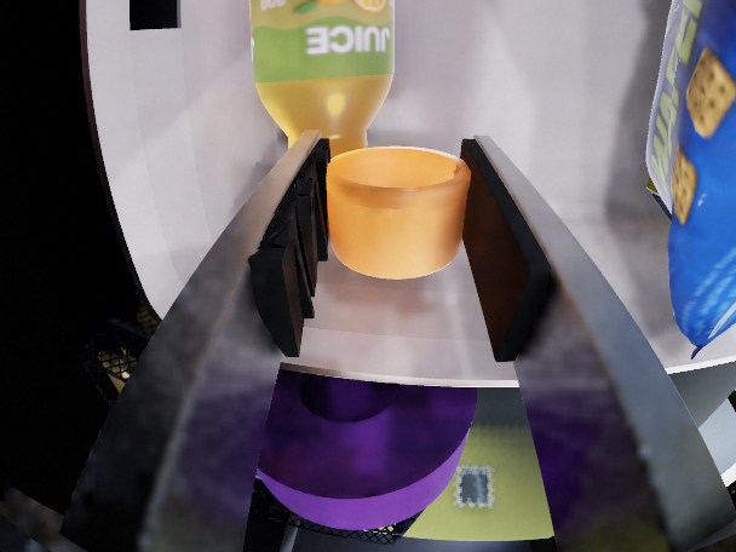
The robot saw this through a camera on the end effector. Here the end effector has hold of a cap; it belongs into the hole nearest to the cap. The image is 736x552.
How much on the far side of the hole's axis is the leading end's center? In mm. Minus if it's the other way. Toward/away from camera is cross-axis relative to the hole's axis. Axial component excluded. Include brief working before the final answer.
Leading end at (396, 243), hole at (347, 378)
Gap along the axis ≈ 45.2 mm
Pushed straight in, it lands at (395, 371)
Its miss has a component of 5.0 px further from the camera
Scale that way ≈ 2.48 px/mm
Offset = 5.0 / 2.48 = 2.0 mm
Answer: +2.0
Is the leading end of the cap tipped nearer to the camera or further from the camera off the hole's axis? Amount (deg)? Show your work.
If it were straight, the cap would be seen about 60° from end-on
It's seen about 60° from end-on
Its tail end leans 60 - 60 = 0°
Answer: 0°
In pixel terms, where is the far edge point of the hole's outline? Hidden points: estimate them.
(347, 341)
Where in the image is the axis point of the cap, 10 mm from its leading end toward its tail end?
(396, 204)
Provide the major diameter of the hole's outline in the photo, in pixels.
105
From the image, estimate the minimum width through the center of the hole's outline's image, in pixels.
80
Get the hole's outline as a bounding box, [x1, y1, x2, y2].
[295, 341, 400, 422]
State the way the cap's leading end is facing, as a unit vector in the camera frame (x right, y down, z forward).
[-0.01, 0.89, 0.46]
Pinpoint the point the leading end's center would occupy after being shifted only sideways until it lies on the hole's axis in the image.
(333, 250)
